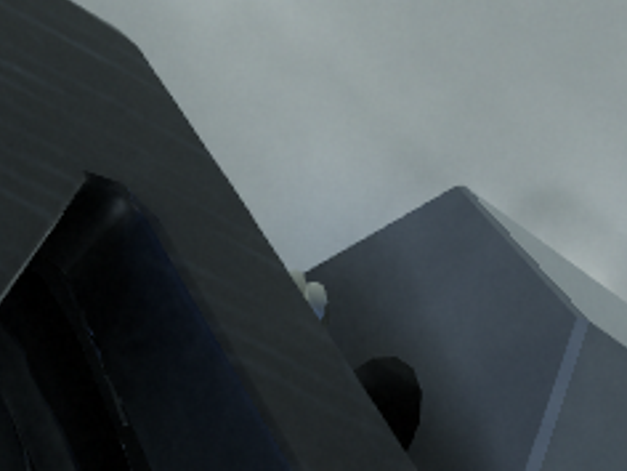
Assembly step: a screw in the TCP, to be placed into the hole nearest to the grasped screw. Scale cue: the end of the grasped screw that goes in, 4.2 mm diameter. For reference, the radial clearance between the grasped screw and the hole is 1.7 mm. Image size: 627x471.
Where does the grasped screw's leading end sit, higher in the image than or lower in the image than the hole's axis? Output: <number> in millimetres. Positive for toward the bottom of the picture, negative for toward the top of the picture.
-2.7

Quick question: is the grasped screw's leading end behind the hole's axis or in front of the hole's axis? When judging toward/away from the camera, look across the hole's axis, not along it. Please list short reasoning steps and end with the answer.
Leading end at (314, 326), hole at (366, 424)
Gap along the axis ≈ 3.3 mm
Pushed straight in, it lands at (358, 356)
Its miss has a component of 42.3 px away from the viewer
Scale that way ≈ 11.96 px/mm
Offset = 42.3 / 11.96 = 3.5 mm
=> behind

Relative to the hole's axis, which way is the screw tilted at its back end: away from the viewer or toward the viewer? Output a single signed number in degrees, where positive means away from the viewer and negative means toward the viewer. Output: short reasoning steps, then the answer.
If it were straight, the screw would be seen about 55° from end-on
It's seen about 60° from end-on
Its back end leans 60 - 55 = 5° away from the viewer, so its leading end points toward the viewer
=> 5
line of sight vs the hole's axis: 53°
